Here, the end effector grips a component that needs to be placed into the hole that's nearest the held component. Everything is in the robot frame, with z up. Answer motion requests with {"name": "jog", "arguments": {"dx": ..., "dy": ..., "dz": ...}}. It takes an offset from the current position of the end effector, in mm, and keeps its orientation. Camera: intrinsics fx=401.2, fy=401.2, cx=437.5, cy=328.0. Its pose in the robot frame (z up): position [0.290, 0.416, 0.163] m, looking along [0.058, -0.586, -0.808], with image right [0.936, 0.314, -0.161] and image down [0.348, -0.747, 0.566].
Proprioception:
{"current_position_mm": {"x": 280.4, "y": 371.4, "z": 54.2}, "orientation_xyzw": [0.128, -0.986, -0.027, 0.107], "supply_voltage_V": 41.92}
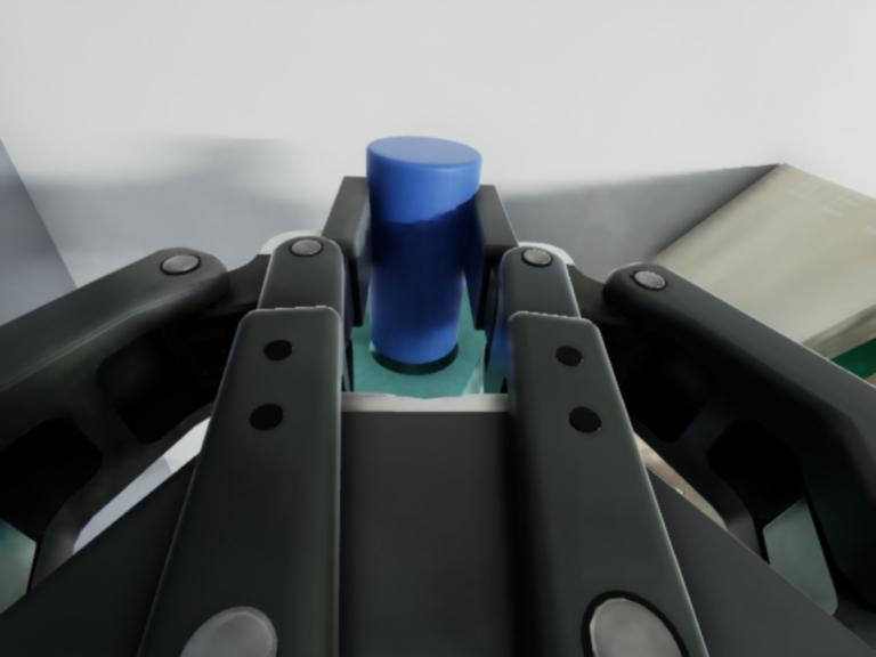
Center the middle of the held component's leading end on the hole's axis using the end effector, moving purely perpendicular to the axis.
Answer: {"name": "jog", "arguments": {"dx": 0.4, "dy": 0.1, "dz": 0.2}}
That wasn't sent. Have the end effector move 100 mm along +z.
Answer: {"name": "jog", "arguments": {"dx": 0.0, "dy": 0.0, "dz": 100.0}}
